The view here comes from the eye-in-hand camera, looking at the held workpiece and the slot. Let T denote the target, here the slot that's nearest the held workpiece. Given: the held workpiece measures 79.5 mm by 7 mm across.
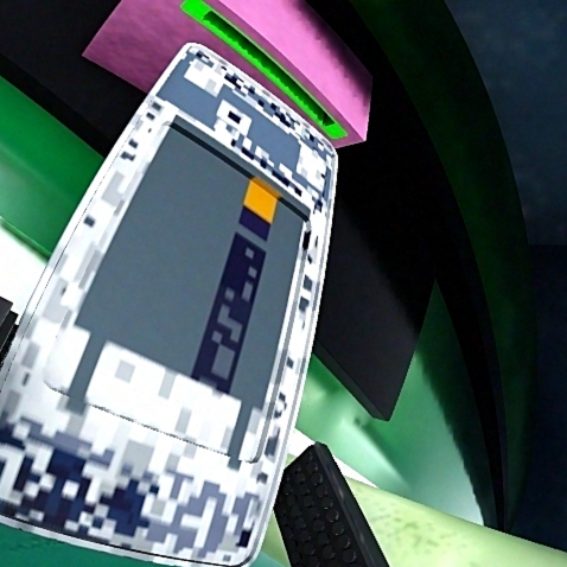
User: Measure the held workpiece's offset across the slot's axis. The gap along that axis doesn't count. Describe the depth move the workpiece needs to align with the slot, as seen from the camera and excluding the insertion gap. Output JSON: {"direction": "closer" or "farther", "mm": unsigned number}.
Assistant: {"direction": "farther", "mm": 2}
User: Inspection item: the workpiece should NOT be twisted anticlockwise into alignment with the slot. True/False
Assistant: True
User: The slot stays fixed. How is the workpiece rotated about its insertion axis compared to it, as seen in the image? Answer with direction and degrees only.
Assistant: counterclockwise 10 degrees
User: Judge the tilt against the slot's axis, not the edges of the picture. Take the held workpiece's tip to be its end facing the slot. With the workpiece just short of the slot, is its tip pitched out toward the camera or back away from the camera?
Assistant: Back away from the camera
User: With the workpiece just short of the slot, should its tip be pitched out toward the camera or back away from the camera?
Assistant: Out toward the camera
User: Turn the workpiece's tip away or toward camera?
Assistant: toward
